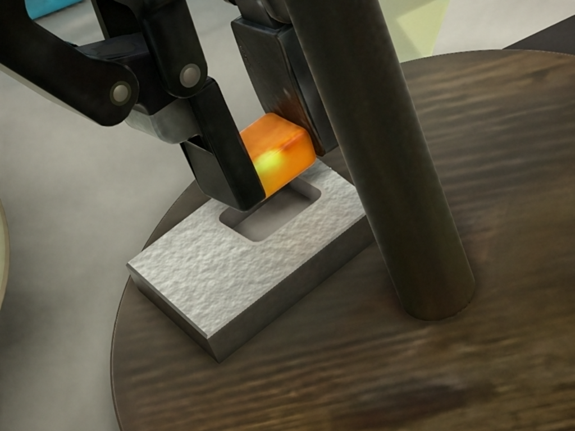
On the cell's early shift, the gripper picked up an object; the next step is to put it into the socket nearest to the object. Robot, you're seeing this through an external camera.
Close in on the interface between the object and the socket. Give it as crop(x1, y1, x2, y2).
crop(210, 10, 460, 260)
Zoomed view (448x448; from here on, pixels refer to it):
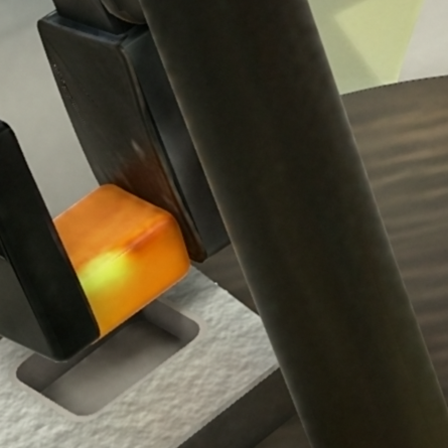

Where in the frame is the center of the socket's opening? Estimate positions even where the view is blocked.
(107, 351)

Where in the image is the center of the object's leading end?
(108, 296)

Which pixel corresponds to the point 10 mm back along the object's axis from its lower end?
(87, 247)

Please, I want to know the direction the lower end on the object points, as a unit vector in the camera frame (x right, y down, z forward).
[0.30, 0.69, 0.66]

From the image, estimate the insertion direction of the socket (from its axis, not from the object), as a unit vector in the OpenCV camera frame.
[0.27, 0.65, 0.70]

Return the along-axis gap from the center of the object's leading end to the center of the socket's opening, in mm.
7.4 mm

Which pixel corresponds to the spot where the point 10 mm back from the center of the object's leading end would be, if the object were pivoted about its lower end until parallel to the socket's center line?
(89, 249)

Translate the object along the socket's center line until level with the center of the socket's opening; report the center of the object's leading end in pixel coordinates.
(123, 330)

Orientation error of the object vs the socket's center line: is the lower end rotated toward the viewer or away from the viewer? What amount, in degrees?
toward, 3°

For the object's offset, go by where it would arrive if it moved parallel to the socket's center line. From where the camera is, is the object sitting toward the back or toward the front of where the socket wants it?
back
